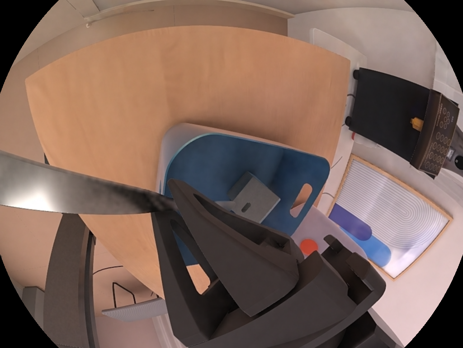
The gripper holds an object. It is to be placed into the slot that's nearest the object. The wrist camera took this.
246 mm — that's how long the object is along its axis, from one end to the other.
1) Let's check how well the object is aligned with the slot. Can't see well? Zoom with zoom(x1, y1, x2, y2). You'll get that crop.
zoom(180, 180, 280, 280)
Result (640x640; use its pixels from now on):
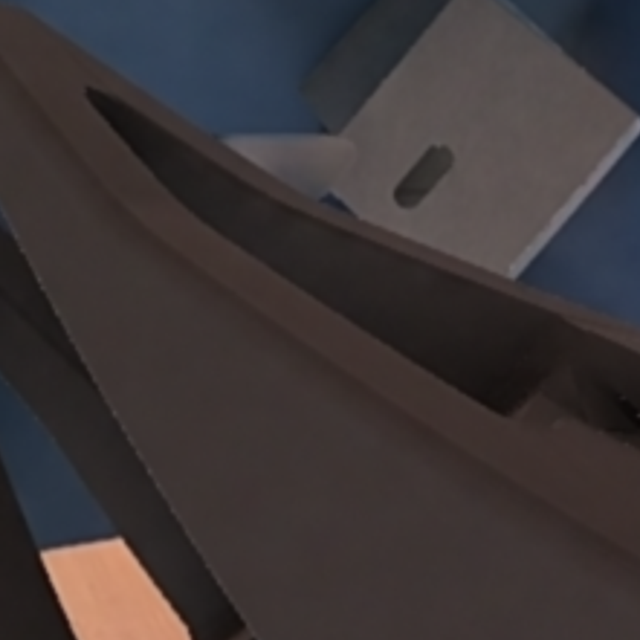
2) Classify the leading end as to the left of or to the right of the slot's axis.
Left
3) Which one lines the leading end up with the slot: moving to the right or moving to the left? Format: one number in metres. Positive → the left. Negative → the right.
-0.0083
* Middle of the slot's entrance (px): (423, 176)
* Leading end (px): (338, 171)
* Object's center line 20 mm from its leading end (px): (300, 170)
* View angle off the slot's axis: 12.7 deg
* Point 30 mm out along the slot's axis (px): (387, 175)
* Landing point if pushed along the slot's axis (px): (385, 173)
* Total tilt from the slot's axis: 1.1 deg
